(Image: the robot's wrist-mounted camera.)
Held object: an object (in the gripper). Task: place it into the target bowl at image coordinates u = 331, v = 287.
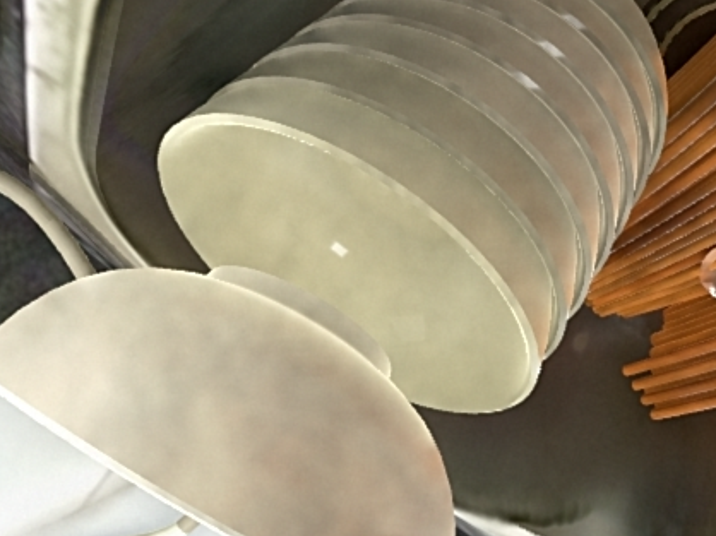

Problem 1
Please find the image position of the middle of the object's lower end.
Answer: [297, 328]
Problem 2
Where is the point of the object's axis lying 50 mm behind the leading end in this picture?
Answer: [191, 512]
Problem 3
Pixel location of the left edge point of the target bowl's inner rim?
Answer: [163, 168]
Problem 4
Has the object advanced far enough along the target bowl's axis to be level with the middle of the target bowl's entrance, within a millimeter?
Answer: No
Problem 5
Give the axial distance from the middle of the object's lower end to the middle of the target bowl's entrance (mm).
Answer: 17.8 mm
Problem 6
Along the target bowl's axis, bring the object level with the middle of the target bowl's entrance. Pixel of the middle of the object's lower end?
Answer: [336, 272]
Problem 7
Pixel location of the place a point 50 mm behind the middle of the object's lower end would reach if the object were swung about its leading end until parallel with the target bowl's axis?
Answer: [173, 501]
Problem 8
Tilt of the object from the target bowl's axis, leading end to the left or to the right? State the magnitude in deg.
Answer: Left, 5.4°
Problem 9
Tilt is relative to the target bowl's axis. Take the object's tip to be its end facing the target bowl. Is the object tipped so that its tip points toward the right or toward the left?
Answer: Its tip points toward the left.
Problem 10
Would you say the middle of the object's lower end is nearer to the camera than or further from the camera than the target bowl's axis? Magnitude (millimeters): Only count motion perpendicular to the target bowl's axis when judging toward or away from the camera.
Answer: Nearer, 9.7 mm
